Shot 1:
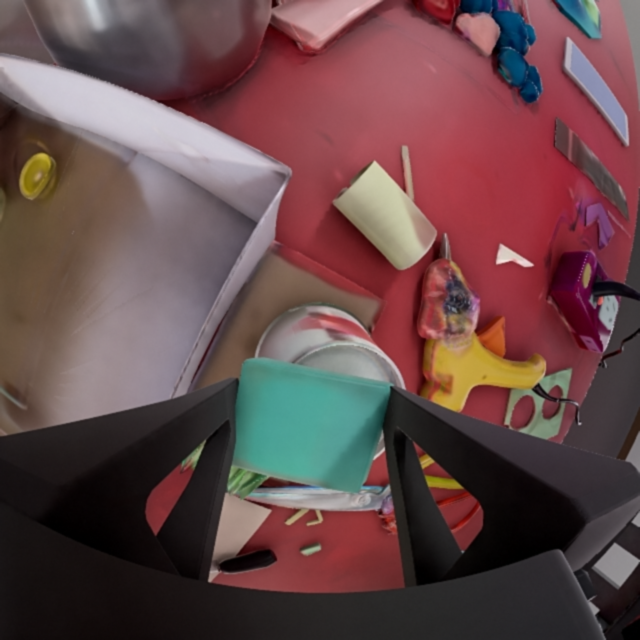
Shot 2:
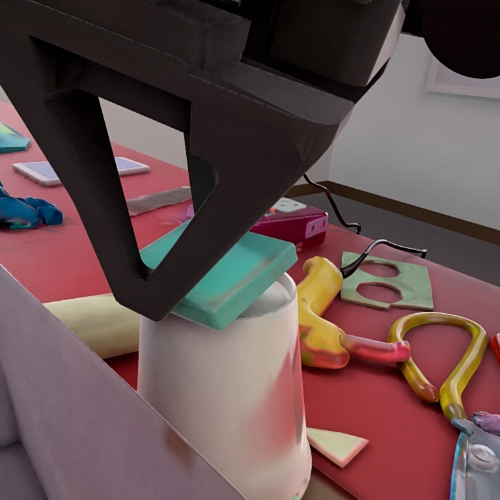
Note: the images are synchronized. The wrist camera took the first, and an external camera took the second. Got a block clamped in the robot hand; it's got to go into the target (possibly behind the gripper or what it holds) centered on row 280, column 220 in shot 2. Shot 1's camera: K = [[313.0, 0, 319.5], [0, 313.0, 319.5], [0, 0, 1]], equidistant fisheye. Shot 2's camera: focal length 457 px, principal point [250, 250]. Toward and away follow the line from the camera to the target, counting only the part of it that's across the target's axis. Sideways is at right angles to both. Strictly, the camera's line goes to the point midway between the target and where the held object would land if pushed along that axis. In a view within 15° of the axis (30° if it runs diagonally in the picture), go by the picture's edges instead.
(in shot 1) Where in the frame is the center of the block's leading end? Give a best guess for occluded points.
[314, 426]
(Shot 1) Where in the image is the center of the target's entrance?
[340, 414]
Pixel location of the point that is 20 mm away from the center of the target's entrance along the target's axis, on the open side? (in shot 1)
[357, 439]
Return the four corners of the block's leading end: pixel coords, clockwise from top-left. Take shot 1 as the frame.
[256, 354], [395, 382], [364, 482], [239, 460]
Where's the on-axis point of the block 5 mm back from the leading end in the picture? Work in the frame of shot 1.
[314, 432]
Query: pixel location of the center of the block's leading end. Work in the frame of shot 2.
[212, 275]
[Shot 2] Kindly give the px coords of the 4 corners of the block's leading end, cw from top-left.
[112, 292], [200, 230], [299, 259], [227, 339]
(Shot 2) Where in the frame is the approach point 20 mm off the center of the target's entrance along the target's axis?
[224, 226]
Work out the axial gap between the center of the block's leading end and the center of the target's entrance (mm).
6.8
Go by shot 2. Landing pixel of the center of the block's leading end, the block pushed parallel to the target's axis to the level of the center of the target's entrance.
[211, 294]
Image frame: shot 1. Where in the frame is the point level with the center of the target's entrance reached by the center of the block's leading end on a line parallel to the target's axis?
[311, 418]
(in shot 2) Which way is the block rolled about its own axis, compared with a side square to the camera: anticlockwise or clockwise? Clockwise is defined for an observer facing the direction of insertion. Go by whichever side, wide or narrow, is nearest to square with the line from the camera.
Clockwise
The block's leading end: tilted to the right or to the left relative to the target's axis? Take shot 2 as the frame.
Right
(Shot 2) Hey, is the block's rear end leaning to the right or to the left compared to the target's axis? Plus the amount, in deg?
4° left
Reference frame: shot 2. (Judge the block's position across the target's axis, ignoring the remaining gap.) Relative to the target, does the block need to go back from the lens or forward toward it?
Back from the lens, 10.5 mm.
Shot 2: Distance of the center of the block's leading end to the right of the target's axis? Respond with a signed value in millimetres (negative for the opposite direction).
-3.0
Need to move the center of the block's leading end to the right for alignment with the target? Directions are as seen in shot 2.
Yes
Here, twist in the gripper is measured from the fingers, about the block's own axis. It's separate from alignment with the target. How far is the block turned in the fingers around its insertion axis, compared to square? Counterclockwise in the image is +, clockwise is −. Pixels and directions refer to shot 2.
-9°
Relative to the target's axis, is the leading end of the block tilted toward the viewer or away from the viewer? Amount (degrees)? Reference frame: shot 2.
9° away
